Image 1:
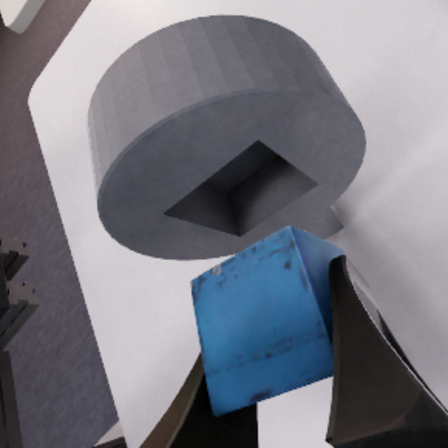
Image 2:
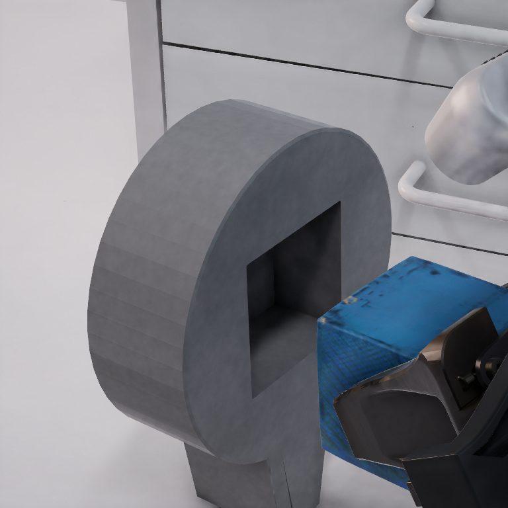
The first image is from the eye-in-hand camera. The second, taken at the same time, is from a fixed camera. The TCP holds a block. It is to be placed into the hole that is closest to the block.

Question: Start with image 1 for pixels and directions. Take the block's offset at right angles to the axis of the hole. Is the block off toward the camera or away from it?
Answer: away
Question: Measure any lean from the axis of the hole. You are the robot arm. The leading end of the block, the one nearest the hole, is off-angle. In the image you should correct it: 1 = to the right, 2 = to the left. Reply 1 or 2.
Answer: 2
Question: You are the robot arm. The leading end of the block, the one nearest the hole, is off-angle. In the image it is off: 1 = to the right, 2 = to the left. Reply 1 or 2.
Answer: 1
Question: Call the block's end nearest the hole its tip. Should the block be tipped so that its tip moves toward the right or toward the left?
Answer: Its tip should move toward the left.
